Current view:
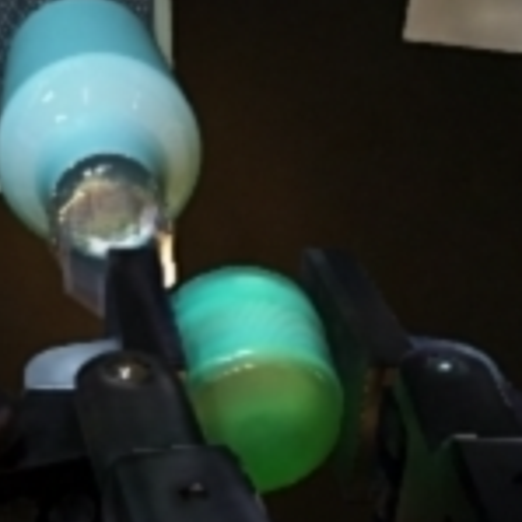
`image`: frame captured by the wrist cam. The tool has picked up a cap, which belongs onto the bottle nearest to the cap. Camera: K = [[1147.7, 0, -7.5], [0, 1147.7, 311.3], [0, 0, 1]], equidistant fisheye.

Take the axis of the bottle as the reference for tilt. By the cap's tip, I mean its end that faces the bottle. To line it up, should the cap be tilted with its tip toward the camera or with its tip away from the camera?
Tilt it 8° with its tip away from the camera.
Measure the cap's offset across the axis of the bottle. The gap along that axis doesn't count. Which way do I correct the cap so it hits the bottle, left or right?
left
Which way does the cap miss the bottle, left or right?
right
